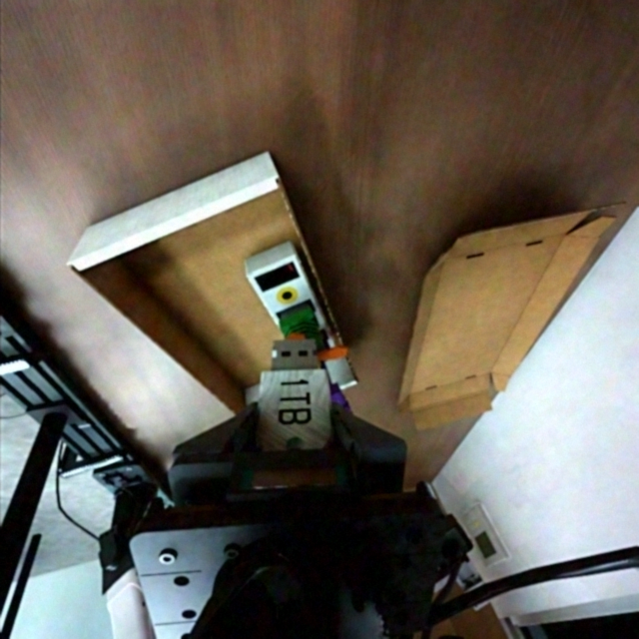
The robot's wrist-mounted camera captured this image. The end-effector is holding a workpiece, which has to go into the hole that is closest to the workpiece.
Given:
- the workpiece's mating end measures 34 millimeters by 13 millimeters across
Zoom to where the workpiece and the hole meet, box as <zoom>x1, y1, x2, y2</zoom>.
<zoom>160, 200, 480, 520</zoom>
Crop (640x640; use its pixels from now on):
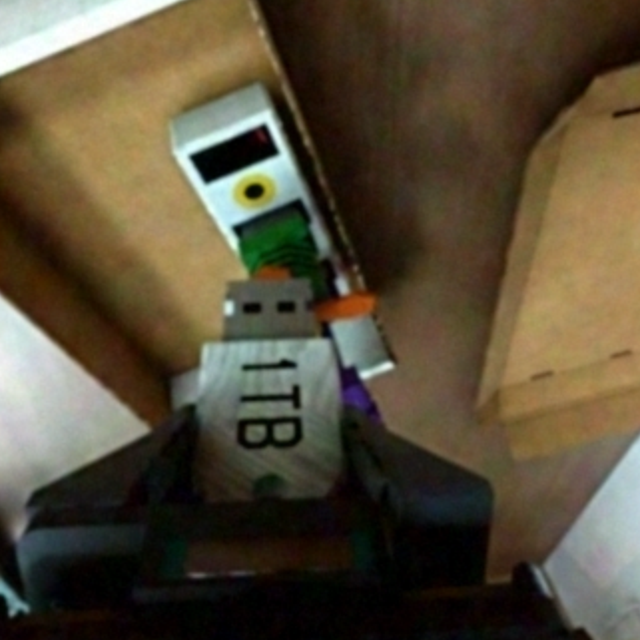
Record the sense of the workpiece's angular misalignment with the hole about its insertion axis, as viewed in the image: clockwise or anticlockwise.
clockwise
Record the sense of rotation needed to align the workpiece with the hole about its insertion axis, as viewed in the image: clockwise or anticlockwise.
anticlockwise
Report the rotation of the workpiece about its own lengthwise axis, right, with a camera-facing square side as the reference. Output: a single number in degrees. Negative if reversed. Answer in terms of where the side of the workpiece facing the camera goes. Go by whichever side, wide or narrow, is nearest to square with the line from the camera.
-1
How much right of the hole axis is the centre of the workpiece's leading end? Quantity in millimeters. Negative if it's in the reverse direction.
-0.3
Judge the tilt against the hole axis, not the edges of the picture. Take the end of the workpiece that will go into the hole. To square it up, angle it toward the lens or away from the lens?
Toward the lens
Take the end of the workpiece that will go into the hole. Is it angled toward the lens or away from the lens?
Away from the lens
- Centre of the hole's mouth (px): (235, 154)
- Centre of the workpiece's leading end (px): (269, 289)
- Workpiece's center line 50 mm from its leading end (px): (270, 384)
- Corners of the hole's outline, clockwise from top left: (192, 156), (264, 126), (276, 153), (207, 181)
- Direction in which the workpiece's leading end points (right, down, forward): [-0.07, -0.59, 0.80]
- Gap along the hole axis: 93.5 mm
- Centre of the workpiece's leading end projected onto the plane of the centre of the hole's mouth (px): (234, 155)
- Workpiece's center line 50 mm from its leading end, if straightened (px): (296, 392)
